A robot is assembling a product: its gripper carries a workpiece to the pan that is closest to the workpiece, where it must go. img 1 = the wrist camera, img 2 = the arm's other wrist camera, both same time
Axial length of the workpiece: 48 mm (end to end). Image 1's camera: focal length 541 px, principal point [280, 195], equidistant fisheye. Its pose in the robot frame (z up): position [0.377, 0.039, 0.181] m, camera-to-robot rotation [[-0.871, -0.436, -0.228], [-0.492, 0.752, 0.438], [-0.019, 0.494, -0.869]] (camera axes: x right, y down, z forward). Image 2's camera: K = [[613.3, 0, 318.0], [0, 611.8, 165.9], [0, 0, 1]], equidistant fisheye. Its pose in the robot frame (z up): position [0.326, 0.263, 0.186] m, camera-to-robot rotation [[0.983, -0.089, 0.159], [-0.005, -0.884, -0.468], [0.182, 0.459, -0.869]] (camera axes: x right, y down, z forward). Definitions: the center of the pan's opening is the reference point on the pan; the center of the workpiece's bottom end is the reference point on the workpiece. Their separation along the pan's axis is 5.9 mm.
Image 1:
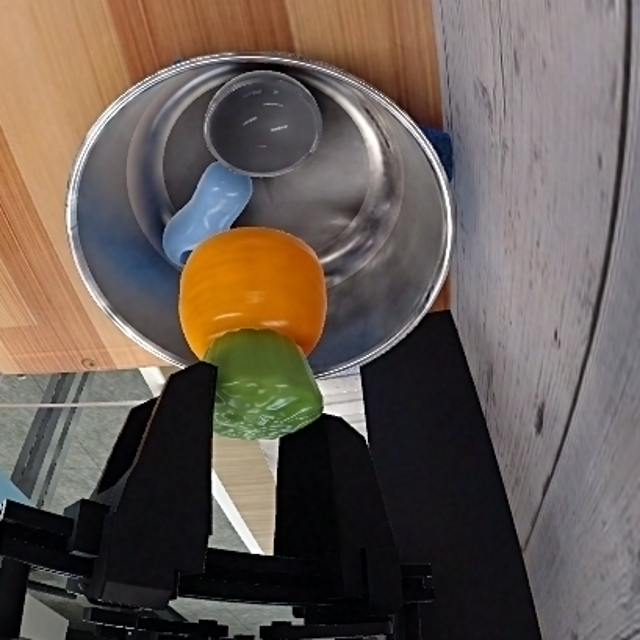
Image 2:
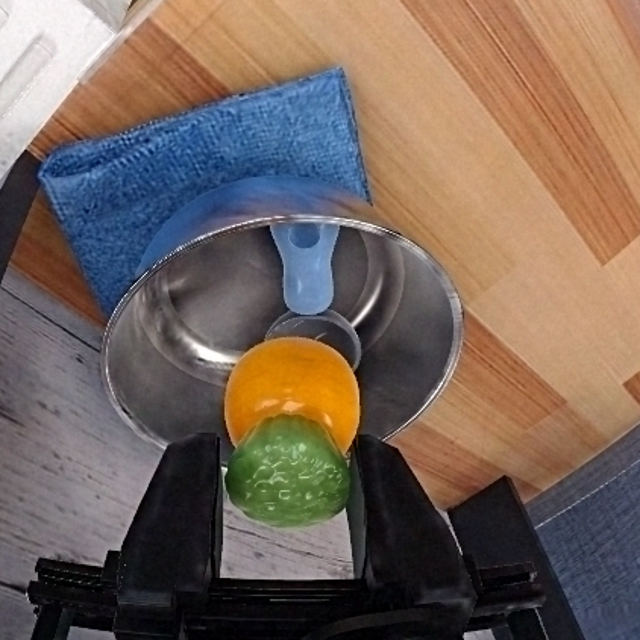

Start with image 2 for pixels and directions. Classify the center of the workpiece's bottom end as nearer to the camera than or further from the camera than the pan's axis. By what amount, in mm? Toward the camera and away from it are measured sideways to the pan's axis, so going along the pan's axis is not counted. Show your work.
Image 2: leading end at [292, 382], pan at [290, 370]
Image 1: leading end at [252, 266], pan at [255, 251]
Let g be the gap along the axis, d the offset away from image 2's camera, and s the offset to the right in image 2
s ≈ 0.0 mm
In image 2 it looks 3.6 mm out along the axis: 0.73 g + 0.68 d = 3.6
In image 1 it looks 4.2 mm out along the axis: 0.58 g - 0.77 d - 0.24 s = 4.2
Solving: g = 5.9 mm, d = -1.0 mm
So: 1.0 mm nearer
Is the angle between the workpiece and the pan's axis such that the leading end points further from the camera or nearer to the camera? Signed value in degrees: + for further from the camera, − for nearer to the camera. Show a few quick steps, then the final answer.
Leading end at [292, 382]
30 mm back along its center line: [291, 450]
If it were straight, that would be at [310, 461]
The difference has a component of 12.1 px nearer to the camera
At about 2.08 px/mm, that's 12.1 / 2.08 = 5.8 mm
Its rear end leans asin(5.8 / 30) = 11° that way, so its leading end points further from the camera
So: 11
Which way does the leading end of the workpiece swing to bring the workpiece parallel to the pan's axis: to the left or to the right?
left
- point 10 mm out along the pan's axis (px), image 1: [253, 272]
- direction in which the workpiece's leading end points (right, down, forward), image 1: [-0.03, -0.68, 0.73]
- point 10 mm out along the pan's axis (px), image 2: [295, 394]
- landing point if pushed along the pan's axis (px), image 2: [290, 368]
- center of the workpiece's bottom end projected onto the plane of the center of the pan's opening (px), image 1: [254, 254]
